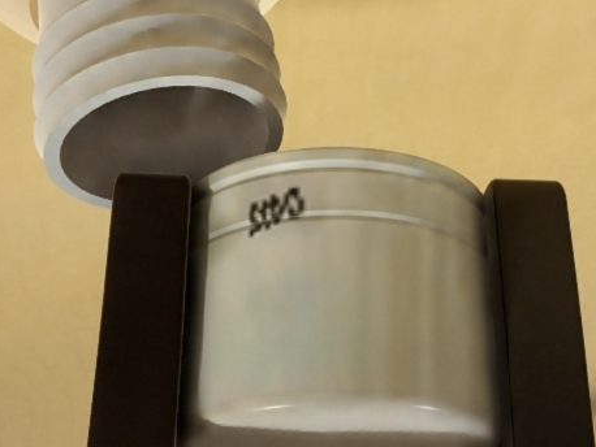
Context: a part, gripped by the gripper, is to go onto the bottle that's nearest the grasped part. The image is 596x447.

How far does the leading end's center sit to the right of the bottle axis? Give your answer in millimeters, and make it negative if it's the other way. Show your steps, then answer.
Leading end at (333, 215), bottle at (166, 148)
Gap along the axis ≈ 9.0 mm
Pushed straight on, it lands at (317, 143)
Its miss has a component of 149.7 px to the right
Scale that way ≈ 9.37 px/mm
Offset = 149.7 / 9.37 = 16.0 mm
=> 16.0
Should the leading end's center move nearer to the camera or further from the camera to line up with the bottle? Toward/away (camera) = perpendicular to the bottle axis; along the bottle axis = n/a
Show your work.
Leading end at (333, 215), bottle at (166, 148)
Gap along the axis ≈ 9.0 mm
Pushed straight on, it lands at (317, 143)
Its miss has a component of 24.3 px further from the camera
Scale that way ≈ 5.05 px/mm
Offset = 24.3 / 5.05 = 4.8 mm
=> Nearer
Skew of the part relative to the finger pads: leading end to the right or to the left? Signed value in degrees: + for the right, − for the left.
0
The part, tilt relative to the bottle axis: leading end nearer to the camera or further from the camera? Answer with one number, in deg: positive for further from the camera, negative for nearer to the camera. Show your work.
If it were straight, the part would be seen about 62° from end-on
It's seen about 66° from end-on
Its tail end leans 66 - 62 = 4° further from the camera, so its leading end points nearer to the camera
=> -4
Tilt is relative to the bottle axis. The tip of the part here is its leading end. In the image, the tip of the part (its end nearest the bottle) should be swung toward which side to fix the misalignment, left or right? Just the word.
left
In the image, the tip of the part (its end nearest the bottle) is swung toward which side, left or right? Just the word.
right
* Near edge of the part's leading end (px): (328, 144)
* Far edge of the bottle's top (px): (182, 207)
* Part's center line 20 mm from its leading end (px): (335, 416)
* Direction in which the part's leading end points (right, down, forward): [-0.01, -0.79, 0.61]
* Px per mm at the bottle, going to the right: 9.7
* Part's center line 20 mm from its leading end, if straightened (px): (376, 405)
